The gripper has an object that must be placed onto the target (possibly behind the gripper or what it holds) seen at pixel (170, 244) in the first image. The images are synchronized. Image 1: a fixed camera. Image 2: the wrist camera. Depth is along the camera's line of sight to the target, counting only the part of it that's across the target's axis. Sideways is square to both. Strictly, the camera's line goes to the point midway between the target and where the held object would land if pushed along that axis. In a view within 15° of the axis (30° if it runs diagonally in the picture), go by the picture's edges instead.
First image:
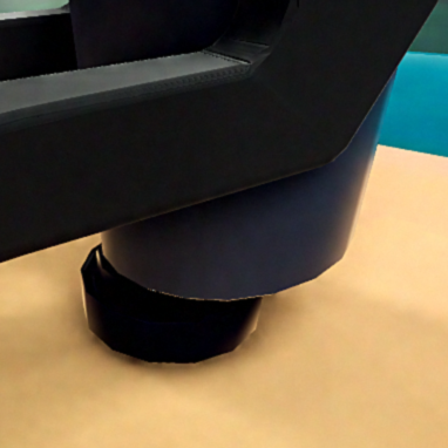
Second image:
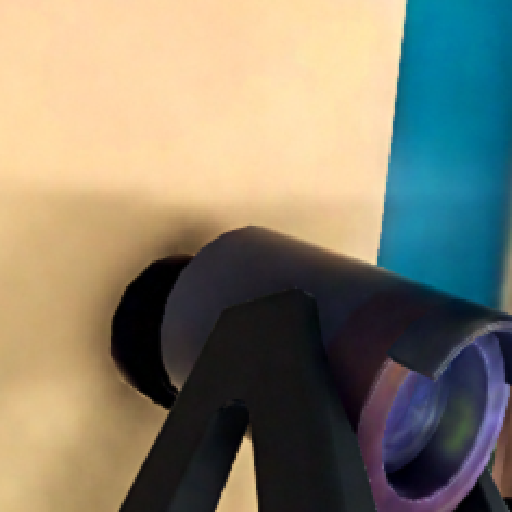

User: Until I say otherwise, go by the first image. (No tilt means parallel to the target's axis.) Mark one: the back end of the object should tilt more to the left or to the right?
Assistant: right
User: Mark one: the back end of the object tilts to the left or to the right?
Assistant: left
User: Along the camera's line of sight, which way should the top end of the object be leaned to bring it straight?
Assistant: Away from the camera
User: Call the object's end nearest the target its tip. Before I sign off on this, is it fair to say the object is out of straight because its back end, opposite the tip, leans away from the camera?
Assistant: No
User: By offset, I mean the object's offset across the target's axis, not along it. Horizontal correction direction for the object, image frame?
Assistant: left
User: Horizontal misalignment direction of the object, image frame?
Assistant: right
